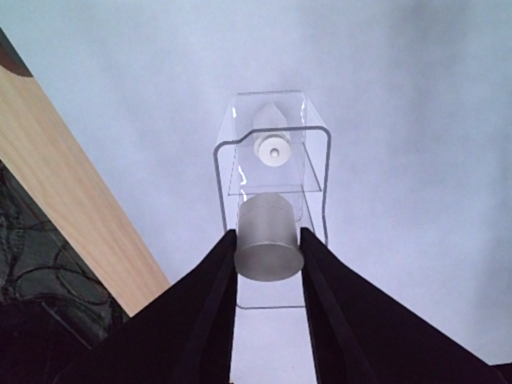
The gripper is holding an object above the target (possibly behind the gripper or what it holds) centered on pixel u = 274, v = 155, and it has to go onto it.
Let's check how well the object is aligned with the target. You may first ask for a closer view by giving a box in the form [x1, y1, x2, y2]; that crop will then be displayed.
[170, 110, 340, 280]
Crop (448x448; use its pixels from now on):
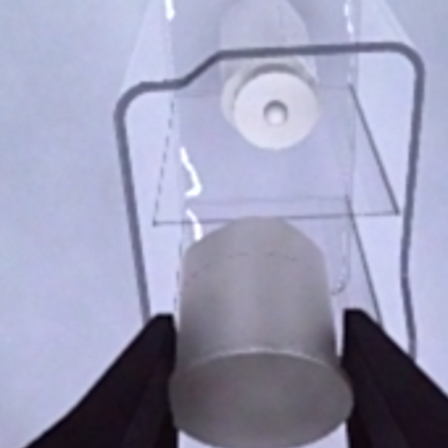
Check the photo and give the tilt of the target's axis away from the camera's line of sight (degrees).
25 deg
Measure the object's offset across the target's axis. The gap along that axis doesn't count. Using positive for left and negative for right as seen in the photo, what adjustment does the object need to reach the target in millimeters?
-6.5 mm
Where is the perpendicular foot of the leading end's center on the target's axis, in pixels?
(293, 258)
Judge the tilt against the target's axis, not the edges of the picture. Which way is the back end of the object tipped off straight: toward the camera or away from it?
The back end is tipped away from the camera.
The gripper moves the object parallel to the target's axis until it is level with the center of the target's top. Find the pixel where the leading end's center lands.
(247, 126)
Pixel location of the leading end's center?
(254, 268)
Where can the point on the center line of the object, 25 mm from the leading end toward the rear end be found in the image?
(258, 399)
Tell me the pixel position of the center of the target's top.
(276, 118)
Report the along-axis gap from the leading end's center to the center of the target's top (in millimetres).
54.7 mm
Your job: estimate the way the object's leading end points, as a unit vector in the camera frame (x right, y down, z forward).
[0.00, -0.70, 0.72]
